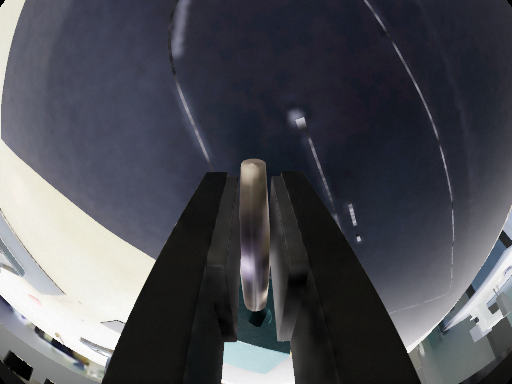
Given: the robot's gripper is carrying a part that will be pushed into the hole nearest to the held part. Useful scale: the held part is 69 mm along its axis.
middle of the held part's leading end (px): (255, 301)
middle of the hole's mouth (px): (259, 315)
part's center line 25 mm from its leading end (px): (255, 270)
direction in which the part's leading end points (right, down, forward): [0.01, 0.85, 0.53]
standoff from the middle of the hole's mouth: 11.3 mm
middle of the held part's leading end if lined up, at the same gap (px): (263, 305)
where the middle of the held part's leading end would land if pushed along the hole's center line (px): (252, 311)
